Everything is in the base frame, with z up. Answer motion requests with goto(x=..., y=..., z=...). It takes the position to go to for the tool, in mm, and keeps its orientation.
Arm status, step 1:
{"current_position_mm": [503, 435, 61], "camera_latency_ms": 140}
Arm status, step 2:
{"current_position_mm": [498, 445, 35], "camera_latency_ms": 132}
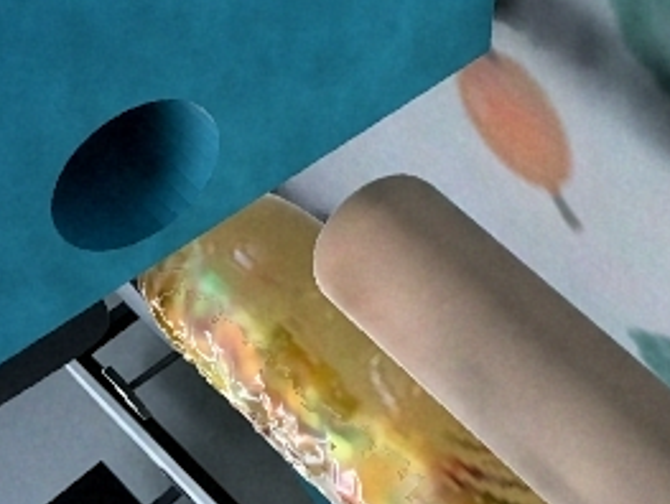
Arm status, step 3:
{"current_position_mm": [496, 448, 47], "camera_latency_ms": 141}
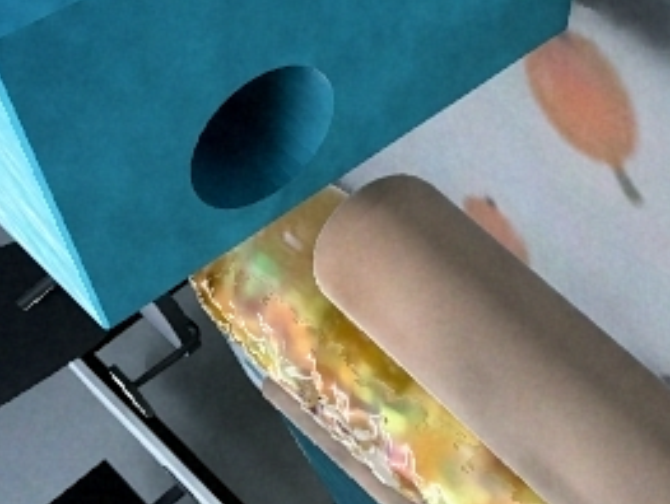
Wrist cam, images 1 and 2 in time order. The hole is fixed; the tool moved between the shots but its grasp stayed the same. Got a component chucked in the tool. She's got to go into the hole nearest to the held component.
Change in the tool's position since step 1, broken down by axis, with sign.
[-7, 13, -14]
